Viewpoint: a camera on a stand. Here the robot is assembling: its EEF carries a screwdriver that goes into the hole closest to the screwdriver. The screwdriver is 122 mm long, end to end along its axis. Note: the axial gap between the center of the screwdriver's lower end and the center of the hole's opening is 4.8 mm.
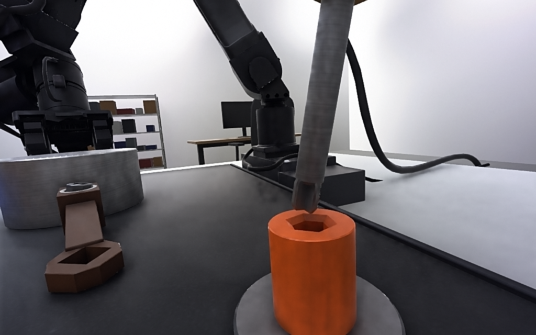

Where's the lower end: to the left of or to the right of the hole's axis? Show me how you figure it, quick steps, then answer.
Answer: Lower end at (304, 209), hole at (310, 221)
Gap along the axis ≈ 4.8 mm
Pushed straight in, it lands at (304, 223)
Its miss has a component of 5.5 px to the left
Scale that way ≈ 3.09 px/mm
Offset = 5.5 / 3.09 = 1.8 mm
So: Left
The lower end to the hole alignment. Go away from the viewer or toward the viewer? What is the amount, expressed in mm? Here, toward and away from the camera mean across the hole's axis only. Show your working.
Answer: Lower end at (304, 209), hole at (310, 221)
Gap along the axis ≈ 4.8 mm
Pushed straight in, it lands at (304, 223)
Its miss has a component of 1.4 px toward the viewer
Scale that way ≈ 1.15 px/mm
Offset = 1.4 / 1.15 = 1.2 mm
So: Away, 1.2 mm
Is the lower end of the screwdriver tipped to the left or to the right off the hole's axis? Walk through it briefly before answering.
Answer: Lower end at (304, 209)
50 mm back along its center line: (330, 43)
If it were straight, that would be at (297, 44)
The difference has a component of 33.8 px to the right
At about 3.55 px/mm, that's 33.8 / 3.55 = 9.5 mm
Its rear end leans asin(9.5 / 50) = 11° that way, so its lower end points to the left
So: Left
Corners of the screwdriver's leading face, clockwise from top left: (294, 203), (317, 207), (314, 215), (290, 210)
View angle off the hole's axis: 69°
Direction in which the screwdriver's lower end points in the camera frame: [-0.12, 0.97, 0.20]
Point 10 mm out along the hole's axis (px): (309, 192)
